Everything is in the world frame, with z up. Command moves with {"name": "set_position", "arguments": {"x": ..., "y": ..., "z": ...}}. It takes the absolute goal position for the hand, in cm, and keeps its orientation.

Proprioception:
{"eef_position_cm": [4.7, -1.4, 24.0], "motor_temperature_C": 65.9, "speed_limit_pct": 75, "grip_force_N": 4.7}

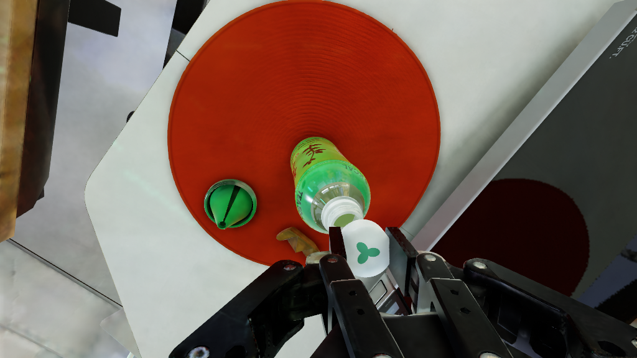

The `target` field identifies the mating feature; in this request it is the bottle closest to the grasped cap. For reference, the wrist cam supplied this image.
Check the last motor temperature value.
65.9 C

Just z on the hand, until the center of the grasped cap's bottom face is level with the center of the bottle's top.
{"name": "set_position", "arguments": {"x": 4.7, "y": -1.4, "z": 21.2}}

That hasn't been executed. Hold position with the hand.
{"name": "set_position", "arguments": {"x": 4.7, "y": -1.4, "z": 24.0}}
